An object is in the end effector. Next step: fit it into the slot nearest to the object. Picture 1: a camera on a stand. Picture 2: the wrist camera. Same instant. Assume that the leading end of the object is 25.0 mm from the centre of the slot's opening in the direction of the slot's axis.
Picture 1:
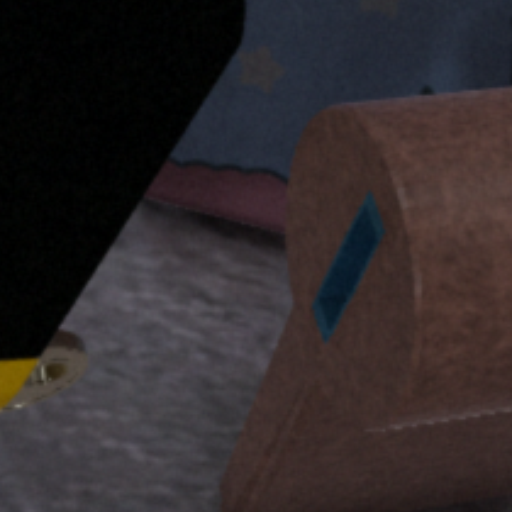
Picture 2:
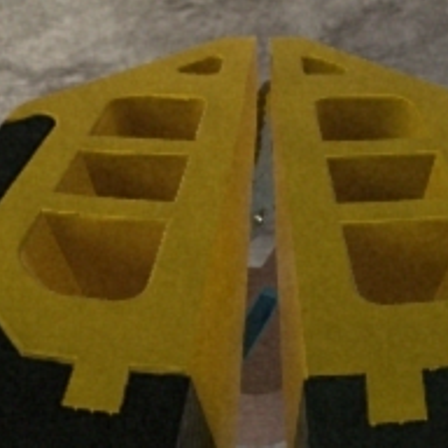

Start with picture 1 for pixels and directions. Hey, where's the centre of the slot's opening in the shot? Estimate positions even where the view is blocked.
(347, 269)
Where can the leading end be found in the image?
(86, 352)
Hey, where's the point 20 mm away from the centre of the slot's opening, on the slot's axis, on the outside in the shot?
(144, 295)
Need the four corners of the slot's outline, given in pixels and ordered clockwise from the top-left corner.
(365, 203), (378, 239), (329, 332), (317, 298)
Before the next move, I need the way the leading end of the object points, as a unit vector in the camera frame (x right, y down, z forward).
[0.94, -0.27, 0.18]
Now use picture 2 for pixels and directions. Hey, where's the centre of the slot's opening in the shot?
(251, 327)
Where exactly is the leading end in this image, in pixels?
(251, 236)
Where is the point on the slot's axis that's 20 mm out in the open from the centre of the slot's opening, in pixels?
(249, 277)
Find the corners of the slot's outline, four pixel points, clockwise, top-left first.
(261, 293), (278, 299), (241, 364), (223, 356)
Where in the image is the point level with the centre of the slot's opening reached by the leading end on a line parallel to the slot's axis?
(254, 303)
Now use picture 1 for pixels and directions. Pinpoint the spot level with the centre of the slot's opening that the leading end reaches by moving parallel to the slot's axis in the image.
(338, 318)
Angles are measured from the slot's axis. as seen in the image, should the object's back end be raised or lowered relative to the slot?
it should be raised.
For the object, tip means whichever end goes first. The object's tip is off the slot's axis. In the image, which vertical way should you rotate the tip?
Down
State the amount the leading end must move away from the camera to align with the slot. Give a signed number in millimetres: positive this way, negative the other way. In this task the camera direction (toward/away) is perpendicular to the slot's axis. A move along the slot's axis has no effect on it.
-3.8
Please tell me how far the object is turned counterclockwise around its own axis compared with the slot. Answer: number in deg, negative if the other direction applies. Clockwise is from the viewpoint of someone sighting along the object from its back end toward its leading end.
-6
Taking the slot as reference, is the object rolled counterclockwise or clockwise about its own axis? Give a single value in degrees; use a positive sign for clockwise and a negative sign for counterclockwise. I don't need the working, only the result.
+6
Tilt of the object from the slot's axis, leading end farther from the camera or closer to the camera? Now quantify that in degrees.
Closer, 13°
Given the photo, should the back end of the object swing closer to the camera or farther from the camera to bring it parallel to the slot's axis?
Closer
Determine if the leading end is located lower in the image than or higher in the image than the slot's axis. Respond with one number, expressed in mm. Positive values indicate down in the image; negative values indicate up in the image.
+4.4
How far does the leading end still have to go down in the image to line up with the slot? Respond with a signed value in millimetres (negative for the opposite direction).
-4.4
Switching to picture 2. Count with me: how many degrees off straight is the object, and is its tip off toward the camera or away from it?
14 degrees, toward the camera.
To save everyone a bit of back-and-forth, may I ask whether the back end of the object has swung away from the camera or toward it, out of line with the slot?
Away
